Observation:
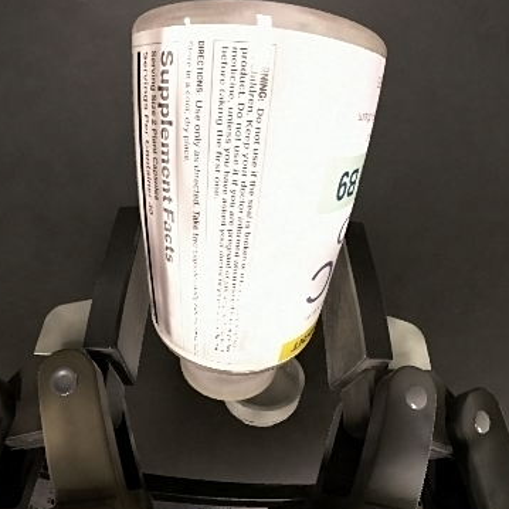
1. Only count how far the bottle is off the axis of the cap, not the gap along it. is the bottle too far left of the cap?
yes
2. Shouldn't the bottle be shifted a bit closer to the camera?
No
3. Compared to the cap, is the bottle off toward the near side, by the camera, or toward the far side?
Toward the near side, 19.6 mm.
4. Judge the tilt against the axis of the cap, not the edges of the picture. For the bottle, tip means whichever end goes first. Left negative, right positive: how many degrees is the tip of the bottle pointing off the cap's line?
-4°
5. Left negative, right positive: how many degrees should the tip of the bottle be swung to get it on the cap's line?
4°
